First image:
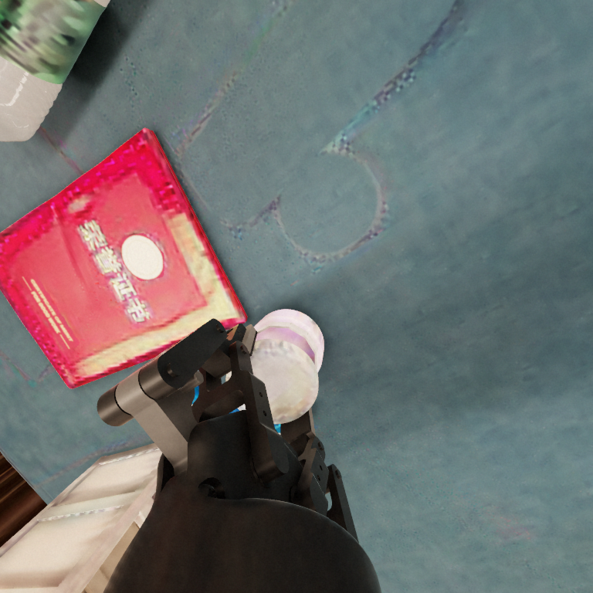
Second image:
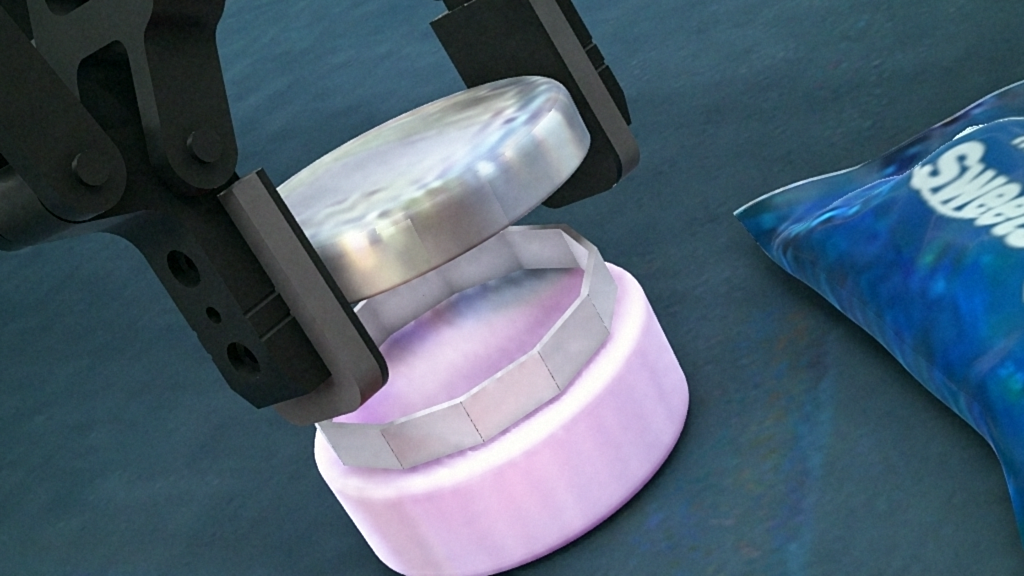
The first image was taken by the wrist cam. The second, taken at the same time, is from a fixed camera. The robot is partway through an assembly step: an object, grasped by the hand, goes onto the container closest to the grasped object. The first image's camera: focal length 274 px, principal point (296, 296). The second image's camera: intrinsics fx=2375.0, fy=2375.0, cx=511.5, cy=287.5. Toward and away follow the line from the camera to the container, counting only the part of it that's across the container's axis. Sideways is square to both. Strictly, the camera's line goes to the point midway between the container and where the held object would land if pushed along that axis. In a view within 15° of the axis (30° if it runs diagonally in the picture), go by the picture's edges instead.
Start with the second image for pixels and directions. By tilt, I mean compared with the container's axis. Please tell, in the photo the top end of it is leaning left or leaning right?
right
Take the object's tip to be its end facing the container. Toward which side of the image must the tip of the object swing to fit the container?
Right
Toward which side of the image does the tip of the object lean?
Left
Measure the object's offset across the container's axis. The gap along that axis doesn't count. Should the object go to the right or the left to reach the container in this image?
The left
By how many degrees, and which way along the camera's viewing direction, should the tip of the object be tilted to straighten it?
8° away from the camera
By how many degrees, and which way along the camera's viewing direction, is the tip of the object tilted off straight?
8° toward the camera
